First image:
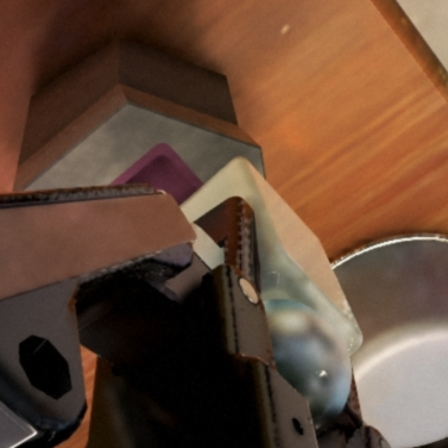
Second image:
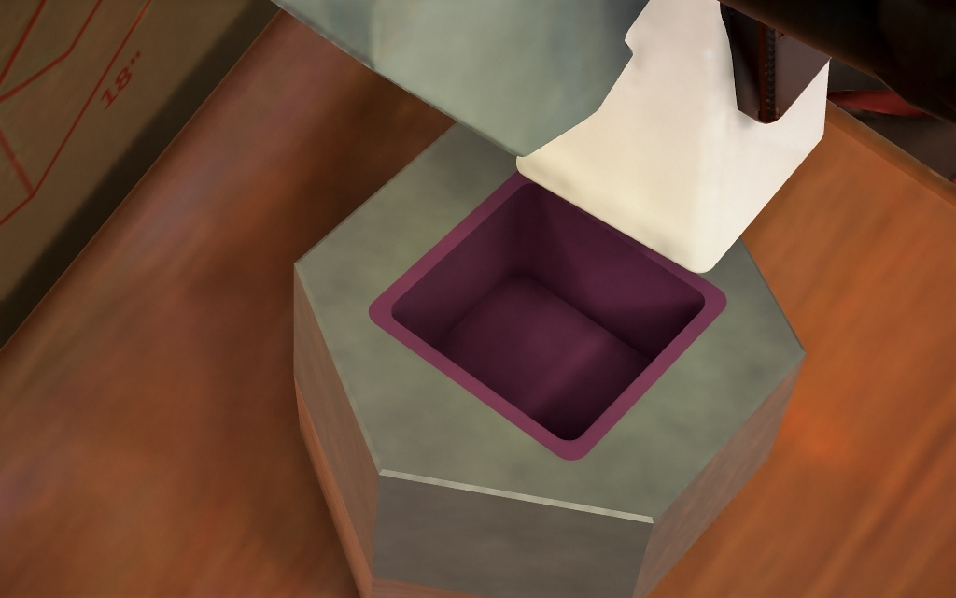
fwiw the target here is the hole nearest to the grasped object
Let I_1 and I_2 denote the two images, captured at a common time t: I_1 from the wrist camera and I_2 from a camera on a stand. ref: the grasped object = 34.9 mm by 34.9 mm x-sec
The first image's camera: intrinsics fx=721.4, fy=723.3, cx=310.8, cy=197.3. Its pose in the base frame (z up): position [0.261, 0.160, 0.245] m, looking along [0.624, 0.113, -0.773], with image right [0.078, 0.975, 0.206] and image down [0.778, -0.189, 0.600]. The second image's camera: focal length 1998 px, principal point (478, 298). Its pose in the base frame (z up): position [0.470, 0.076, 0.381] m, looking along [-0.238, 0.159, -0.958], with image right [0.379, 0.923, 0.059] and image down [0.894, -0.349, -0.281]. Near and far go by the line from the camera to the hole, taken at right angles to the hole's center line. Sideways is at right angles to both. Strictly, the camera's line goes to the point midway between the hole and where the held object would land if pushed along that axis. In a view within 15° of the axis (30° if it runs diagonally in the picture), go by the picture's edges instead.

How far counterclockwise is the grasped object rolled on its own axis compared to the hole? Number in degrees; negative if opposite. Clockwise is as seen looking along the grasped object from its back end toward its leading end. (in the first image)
2
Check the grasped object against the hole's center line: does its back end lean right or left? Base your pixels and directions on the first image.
left
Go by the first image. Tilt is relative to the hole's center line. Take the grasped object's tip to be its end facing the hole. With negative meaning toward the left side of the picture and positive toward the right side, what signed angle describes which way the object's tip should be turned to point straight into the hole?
-5°
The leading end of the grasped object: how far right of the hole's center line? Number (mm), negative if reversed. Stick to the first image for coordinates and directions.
19
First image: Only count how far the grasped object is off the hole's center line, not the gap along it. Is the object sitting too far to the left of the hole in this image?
No
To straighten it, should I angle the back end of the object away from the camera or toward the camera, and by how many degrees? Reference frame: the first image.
Away from the camera, 2 degrees
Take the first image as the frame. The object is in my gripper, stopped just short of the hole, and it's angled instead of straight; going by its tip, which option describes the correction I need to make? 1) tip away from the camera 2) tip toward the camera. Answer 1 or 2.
2
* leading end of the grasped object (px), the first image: (233, 240)
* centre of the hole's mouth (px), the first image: (155, 237)
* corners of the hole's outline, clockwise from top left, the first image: (61, 236), (162, 151), (242, 239), (148, 319)
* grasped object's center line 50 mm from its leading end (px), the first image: (264, 327)
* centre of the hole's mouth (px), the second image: (549, 305)
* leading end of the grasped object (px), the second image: (670, 152)
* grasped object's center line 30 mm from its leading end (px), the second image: (683, 15)
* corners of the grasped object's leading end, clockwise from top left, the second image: (639, 34), (828, 134), (703, 282), (509, 171)
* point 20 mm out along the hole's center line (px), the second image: (563, 227)
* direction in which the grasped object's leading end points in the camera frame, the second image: [0.01, 0.58, 0.81]
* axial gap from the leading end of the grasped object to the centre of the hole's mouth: 26 mm
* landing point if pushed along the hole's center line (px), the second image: (645, 257)
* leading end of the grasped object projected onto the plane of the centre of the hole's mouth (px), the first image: (214, 210)
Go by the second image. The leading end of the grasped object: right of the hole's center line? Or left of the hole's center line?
right
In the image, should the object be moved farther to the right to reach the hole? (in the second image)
No
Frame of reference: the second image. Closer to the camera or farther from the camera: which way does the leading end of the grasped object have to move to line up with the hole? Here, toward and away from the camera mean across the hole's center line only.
closer
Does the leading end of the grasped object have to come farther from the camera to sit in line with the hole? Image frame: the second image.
no
